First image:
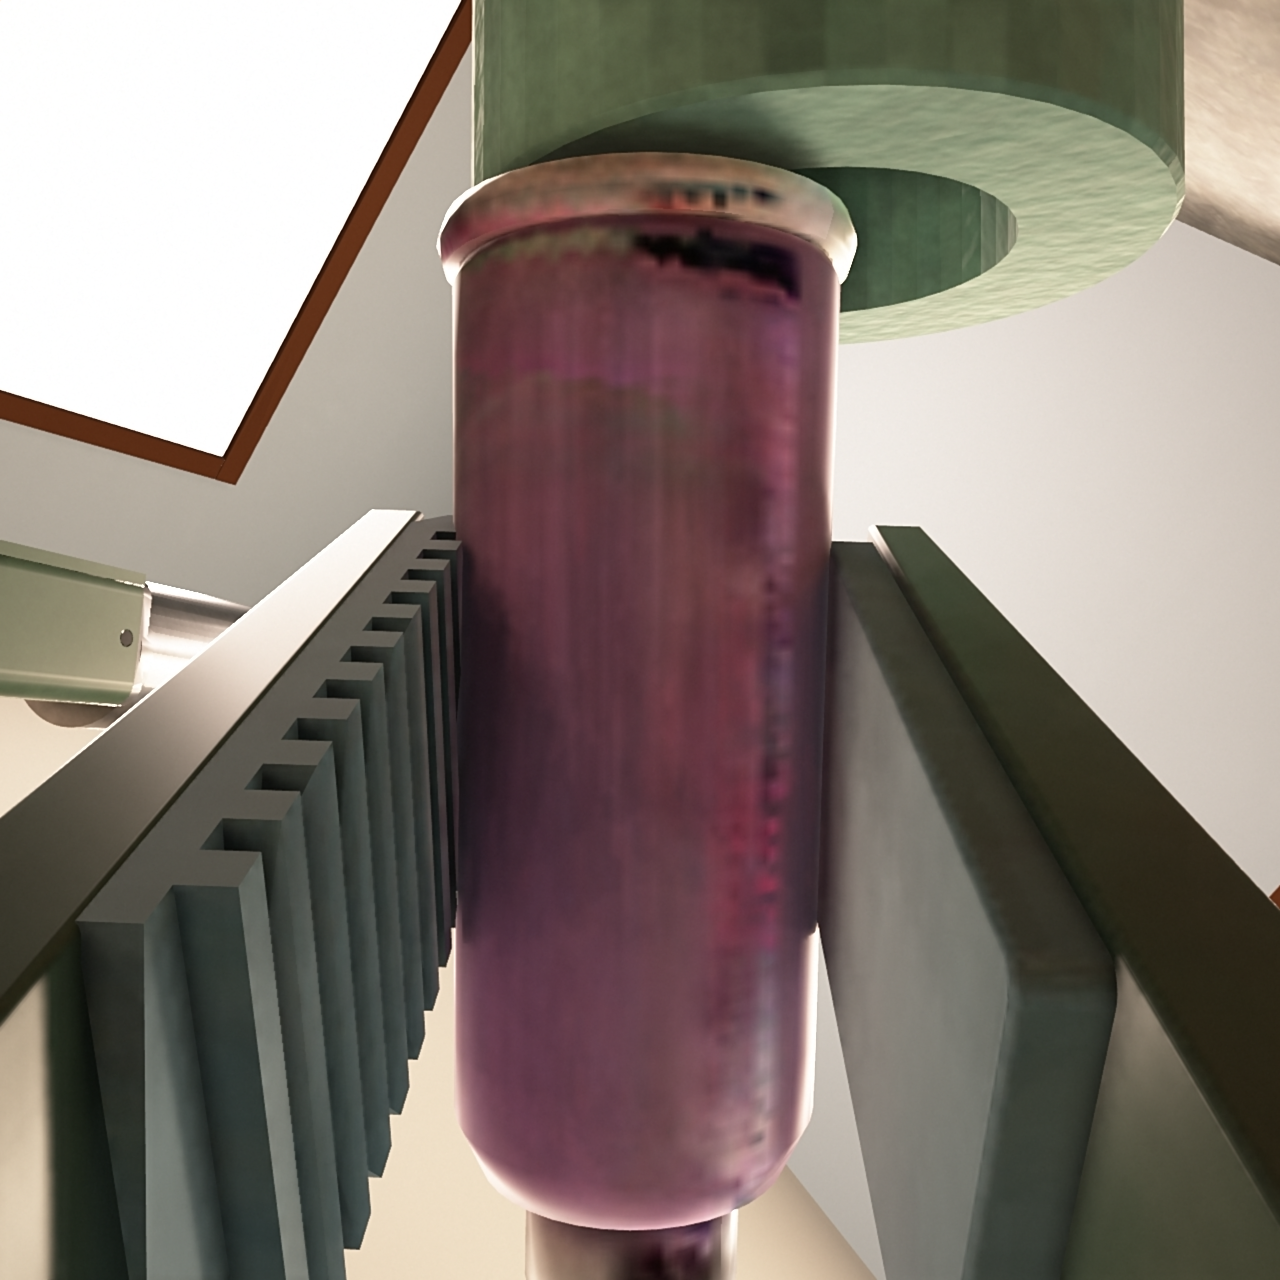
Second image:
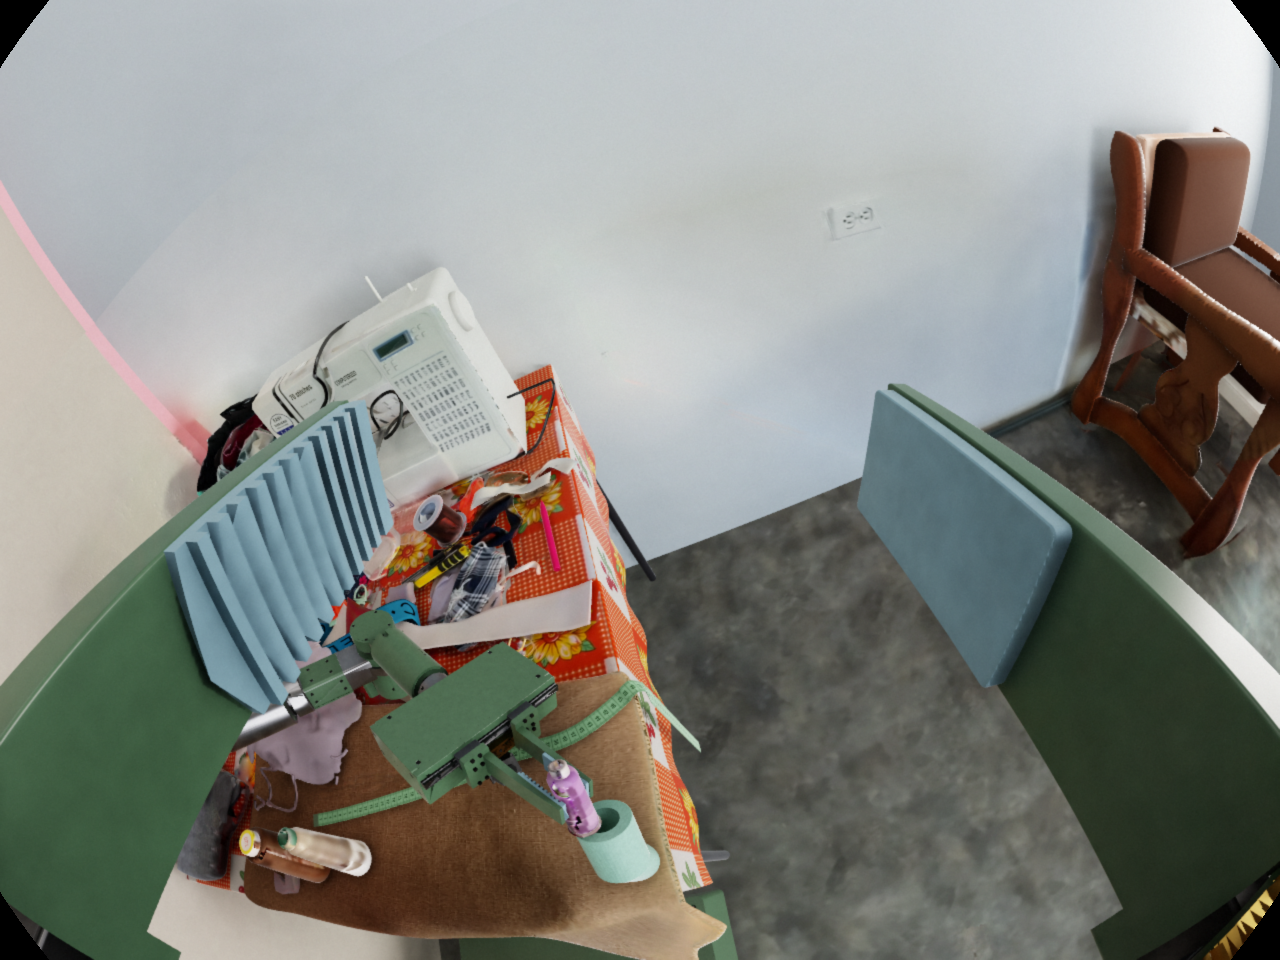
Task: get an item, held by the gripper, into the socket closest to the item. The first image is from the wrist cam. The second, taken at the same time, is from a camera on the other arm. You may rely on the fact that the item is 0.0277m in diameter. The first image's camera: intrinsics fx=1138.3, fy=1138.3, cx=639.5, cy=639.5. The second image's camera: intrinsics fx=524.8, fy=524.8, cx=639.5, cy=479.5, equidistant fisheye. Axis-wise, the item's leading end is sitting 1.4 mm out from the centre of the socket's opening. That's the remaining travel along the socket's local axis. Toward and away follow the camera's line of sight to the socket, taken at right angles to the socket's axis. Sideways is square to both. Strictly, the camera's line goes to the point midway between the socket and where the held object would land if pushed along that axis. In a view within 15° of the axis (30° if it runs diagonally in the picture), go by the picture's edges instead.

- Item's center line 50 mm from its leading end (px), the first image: (648, 980)
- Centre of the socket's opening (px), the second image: (602, 820)
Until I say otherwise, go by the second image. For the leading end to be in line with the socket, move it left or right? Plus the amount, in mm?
Right, 14.2 mm
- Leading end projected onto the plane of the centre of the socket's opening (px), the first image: (646, 212)
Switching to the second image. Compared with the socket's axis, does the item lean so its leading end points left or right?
Left
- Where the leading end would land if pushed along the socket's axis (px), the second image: (585, 826)
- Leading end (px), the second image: (584, 825)
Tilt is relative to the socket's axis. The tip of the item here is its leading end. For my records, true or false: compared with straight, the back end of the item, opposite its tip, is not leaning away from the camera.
True
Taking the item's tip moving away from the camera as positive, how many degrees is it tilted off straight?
2°
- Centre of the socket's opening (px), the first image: (811, 253)
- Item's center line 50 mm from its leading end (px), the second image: (566, 783)
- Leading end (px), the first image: (646, 233)
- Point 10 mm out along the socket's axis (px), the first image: (811, 390)
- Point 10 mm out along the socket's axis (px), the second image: (598, 812)
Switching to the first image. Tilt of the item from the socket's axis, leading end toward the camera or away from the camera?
Toward
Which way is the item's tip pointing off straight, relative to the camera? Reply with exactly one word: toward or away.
toward
